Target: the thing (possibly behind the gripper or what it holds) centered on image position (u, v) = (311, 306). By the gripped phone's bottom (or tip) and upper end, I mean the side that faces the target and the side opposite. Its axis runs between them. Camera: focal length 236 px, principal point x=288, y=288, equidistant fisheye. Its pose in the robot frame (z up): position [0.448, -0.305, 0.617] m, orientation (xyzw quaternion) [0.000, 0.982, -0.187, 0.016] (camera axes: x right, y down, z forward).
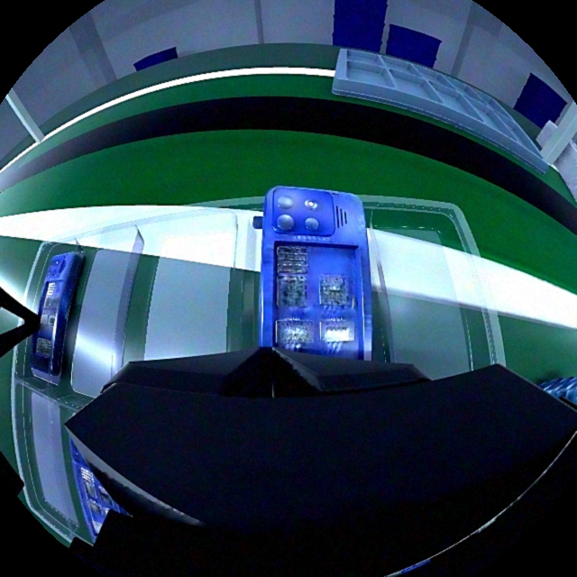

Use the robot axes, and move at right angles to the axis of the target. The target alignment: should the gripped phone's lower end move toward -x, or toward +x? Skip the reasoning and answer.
-x
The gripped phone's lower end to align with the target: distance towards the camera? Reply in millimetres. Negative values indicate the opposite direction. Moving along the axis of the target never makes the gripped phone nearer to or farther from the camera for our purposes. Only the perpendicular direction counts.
-9
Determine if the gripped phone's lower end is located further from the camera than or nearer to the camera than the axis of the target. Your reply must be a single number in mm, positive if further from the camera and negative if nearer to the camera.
-9
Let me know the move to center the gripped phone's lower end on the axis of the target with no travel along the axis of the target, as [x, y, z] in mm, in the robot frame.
[-3.1, -8.2, 0.0]
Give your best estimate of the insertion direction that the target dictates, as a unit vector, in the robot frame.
[0.00, 0.00, -1.00]
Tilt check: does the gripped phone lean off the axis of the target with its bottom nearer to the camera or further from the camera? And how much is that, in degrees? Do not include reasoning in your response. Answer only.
10° further
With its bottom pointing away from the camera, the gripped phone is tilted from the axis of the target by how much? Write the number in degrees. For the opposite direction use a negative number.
10
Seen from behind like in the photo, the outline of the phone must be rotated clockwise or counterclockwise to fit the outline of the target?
counterclockwise
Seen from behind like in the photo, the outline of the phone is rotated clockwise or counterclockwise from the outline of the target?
clockwise
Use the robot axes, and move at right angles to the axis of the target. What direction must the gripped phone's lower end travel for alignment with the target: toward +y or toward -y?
-y
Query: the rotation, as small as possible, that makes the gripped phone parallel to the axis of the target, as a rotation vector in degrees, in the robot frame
[12, 9, 0]
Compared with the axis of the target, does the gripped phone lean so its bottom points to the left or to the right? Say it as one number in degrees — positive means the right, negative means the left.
-11
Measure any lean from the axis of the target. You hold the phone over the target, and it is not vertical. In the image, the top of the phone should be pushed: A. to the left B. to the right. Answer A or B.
A
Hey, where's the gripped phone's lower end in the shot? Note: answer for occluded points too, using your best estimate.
x=308, y=311
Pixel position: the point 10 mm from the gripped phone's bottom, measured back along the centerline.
x=312, y=310
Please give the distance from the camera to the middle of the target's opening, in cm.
13.9 cm
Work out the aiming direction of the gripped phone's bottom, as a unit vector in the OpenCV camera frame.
[-0.12, 0.16, 0.98]
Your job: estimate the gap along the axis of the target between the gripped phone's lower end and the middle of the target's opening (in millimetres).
17
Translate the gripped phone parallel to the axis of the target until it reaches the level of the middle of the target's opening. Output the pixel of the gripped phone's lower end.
x=306, y=319
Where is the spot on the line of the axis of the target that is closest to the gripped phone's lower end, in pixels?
x=313, y=296
